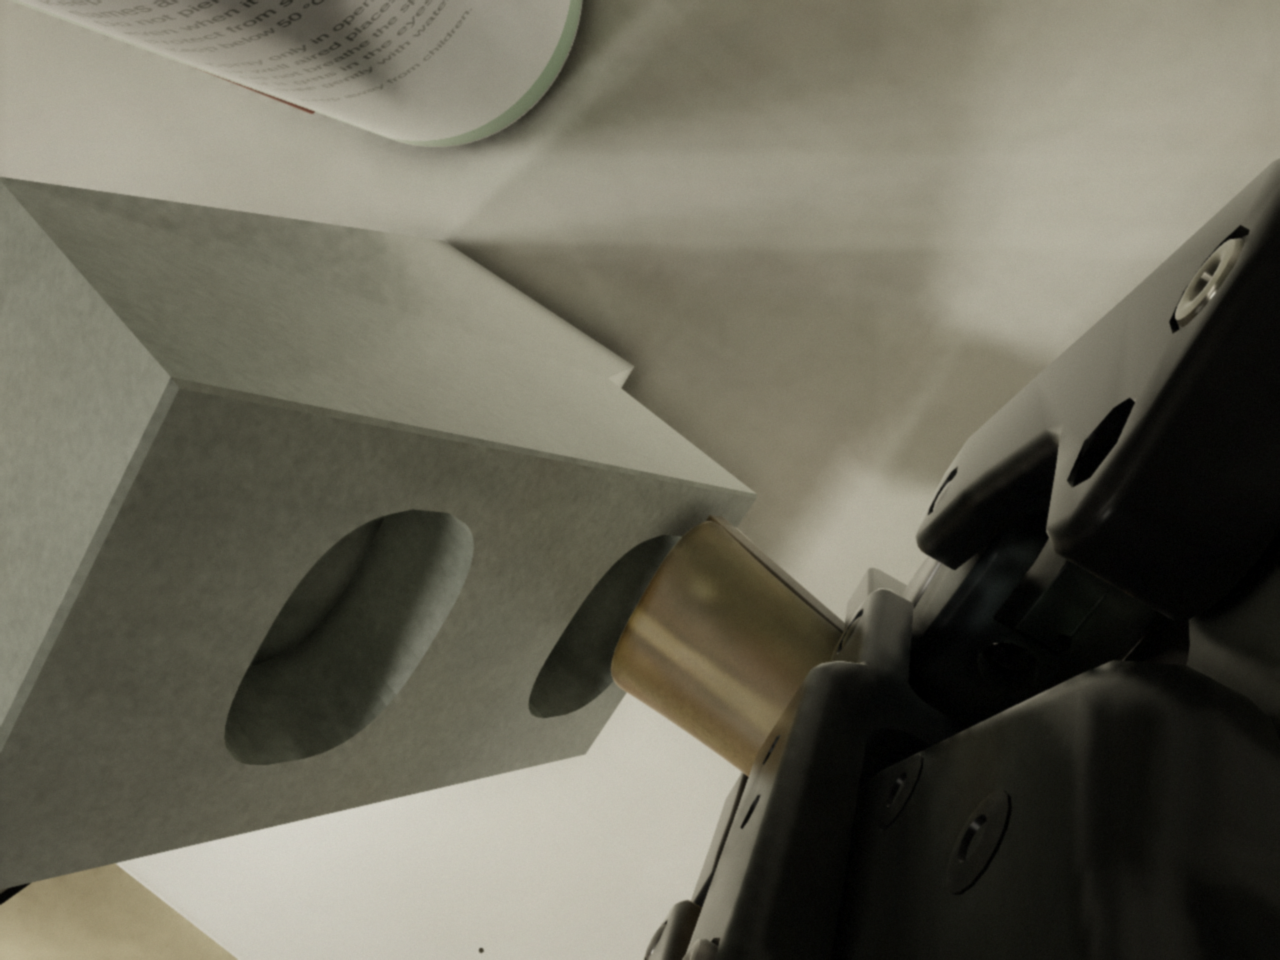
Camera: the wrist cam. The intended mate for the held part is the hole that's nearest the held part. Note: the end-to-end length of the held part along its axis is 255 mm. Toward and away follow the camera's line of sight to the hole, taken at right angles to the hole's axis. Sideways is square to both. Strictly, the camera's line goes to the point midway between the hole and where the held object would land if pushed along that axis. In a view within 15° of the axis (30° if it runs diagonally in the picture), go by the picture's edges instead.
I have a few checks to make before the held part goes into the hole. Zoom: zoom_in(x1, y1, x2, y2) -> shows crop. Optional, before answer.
zoom_in(360, 310, 890, 840)
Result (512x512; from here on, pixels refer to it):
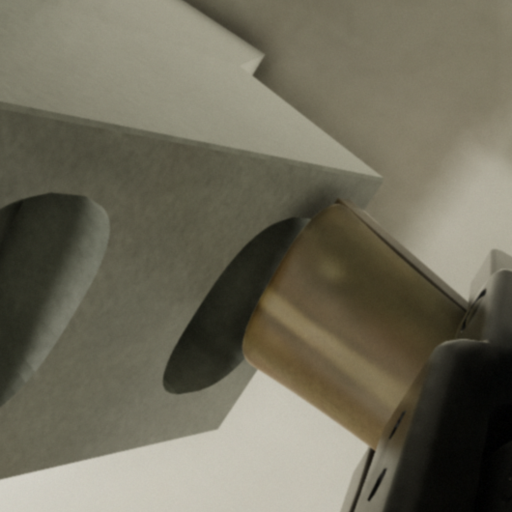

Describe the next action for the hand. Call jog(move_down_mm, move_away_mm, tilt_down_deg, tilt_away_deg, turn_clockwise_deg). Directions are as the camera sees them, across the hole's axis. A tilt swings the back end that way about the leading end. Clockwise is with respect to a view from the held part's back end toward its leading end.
jog(9.9, -1.1, 4, 2, 0)

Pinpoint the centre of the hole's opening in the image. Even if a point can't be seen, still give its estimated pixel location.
(243, 307)

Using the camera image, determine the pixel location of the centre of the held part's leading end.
(297, 278)

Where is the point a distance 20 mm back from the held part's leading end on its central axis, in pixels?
(385, 347)

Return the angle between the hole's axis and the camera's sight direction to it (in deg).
65.4°

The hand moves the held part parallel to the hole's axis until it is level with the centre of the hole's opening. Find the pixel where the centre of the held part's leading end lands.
(284, 266)

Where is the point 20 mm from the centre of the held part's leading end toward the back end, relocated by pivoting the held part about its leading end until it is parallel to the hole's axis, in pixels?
(381, 354)
